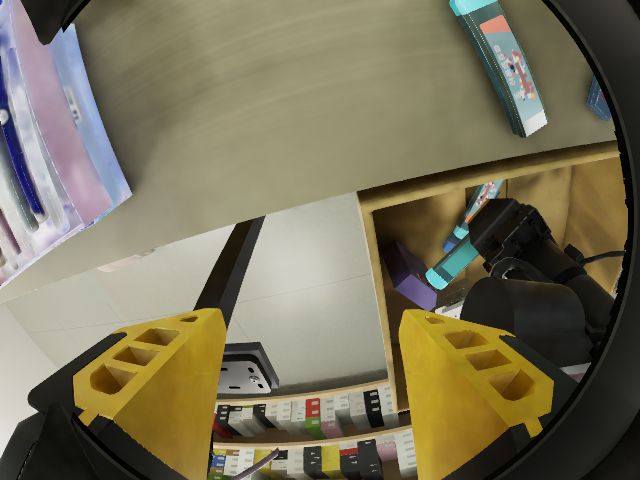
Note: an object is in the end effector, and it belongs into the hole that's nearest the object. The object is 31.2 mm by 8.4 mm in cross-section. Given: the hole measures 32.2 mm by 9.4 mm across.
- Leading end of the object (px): x=431, y=283
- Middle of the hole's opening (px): x=427, y=283
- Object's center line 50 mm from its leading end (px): x=461, y=255
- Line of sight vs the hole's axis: 77.3 degrees
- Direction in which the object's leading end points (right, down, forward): [-0.62, 0.69, 0.37]
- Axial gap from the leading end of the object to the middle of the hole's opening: 3 mm
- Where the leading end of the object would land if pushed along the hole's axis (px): x=429, y=285
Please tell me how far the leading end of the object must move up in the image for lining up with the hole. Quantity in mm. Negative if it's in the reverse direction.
4
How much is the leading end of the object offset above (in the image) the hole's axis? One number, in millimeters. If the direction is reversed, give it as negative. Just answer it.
-4
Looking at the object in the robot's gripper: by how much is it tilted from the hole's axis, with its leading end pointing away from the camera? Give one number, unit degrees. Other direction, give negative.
-0.2
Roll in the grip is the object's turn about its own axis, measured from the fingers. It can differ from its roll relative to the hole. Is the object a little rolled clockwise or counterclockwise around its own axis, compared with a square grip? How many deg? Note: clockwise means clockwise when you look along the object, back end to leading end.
Clockwise, 0.3 degrees
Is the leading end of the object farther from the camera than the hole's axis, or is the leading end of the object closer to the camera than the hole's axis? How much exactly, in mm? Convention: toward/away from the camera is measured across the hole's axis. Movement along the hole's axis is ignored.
Unclear from this view: probably between 16 mm closer and 7 mm farther. I'd look again from closer, or from another side.
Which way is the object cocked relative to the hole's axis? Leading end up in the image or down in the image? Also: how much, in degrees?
Down, 0.1 degrees
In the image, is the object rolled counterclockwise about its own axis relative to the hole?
No
